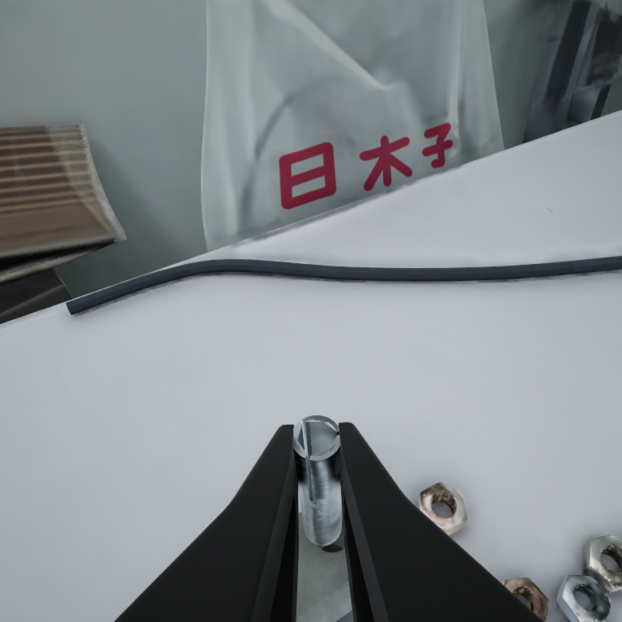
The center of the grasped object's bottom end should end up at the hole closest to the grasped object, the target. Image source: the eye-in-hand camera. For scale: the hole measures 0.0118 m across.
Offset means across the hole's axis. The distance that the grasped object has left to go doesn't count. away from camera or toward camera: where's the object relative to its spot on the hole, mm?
toward camera, 3.6 mm
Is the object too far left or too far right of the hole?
left
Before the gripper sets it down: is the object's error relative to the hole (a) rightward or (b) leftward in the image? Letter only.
b
